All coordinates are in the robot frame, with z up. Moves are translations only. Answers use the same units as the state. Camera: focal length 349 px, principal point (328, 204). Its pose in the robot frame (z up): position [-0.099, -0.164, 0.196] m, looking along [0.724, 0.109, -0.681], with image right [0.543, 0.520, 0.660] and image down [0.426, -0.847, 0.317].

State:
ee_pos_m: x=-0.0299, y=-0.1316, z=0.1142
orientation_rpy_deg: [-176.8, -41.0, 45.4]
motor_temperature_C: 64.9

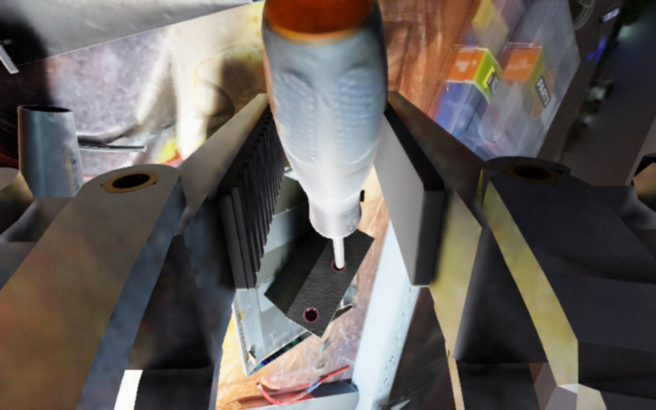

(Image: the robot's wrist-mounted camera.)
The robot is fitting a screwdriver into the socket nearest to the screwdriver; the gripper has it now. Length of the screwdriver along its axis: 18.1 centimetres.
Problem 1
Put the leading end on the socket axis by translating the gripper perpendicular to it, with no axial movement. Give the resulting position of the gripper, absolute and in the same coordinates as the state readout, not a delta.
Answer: x=-0.0307, y=-0.1302, z=0.1126
